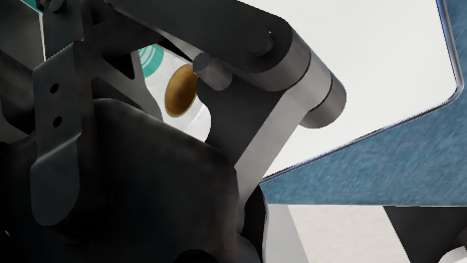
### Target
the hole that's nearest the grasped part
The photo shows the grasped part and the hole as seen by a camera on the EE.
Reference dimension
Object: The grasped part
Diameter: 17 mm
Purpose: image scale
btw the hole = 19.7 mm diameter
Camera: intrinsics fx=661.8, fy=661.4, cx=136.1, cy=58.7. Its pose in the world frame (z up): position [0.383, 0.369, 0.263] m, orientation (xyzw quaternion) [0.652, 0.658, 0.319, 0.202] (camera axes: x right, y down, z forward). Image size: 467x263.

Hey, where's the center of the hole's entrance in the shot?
(181, 90)

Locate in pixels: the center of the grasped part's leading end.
(156, 66)

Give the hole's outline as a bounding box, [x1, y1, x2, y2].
[165, 66, 197, 115]

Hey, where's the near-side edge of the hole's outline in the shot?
(194, 96)

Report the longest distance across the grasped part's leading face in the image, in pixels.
44

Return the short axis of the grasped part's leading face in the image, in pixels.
32

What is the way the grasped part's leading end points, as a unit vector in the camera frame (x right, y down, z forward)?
[0.58, 0.42, 0.70]

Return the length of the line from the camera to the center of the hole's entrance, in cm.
25.5 cm

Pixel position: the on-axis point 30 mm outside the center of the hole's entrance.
(116, 65)

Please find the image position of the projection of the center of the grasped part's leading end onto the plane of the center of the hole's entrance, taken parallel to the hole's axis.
(179, 75)

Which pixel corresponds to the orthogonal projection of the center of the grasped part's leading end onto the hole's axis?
(157, 81)

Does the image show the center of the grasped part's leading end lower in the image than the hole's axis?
No

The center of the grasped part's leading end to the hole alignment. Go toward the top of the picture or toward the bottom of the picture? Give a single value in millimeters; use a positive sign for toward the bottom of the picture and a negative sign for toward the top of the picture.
5

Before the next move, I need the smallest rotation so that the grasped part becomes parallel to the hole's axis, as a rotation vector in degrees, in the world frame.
[6, -4, 18]

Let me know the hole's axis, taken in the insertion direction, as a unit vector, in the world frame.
[0.51, 0.86, 0.00]

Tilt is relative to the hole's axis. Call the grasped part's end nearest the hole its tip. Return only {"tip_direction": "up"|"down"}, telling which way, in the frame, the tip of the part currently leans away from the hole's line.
{"tip_direction": "down"}

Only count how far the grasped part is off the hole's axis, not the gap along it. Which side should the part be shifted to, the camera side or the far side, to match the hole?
The camera side, 5 mm.

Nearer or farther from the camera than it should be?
farther

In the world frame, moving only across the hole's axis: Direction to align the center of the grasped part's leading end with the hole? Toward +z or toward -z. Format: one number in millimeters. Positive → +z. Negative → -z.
7

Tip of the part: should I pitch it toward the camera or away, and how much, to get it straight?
Toward, 17°
